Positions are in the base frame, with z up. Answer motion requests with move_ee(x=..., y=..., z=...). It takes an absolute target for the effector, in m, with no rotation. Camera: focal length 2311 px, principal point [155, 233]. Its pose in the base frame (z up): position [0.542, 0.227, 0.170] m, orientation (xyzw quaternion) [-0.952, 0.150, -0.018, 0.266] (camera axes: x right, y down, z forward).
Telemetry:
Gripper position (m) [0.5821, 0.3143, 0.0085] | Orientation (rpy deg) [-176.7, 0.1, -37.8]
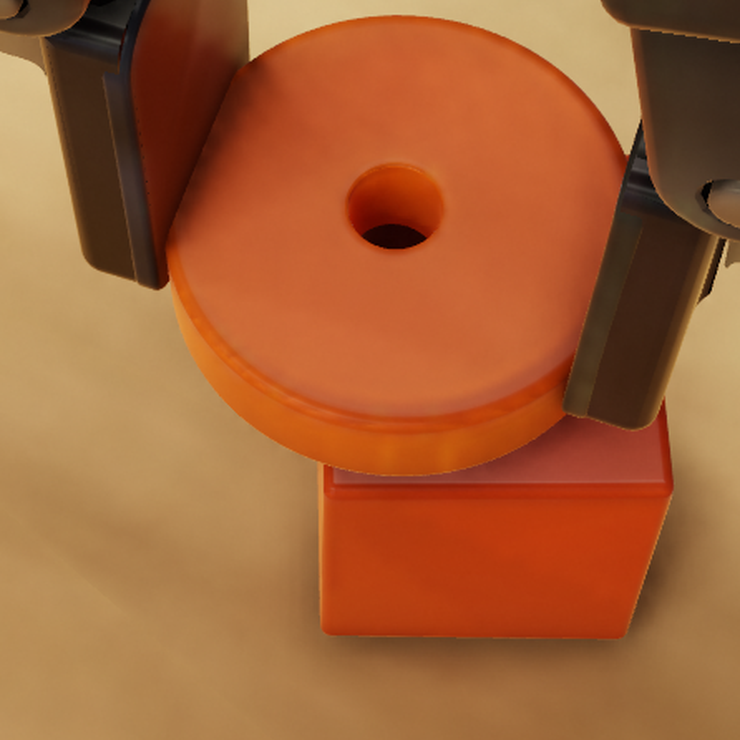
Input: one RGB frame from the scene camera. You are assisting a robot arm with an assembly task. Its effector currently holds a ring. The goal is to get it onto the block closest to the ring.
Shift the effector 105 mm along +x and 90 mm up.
move_ee(x=0.6871, y=0.3143, z=0.0985)
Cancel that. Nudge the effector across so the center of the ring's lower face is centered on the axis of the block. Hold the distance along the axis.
move_ee(x=0.5892, y=0.3107, z=0.0085)
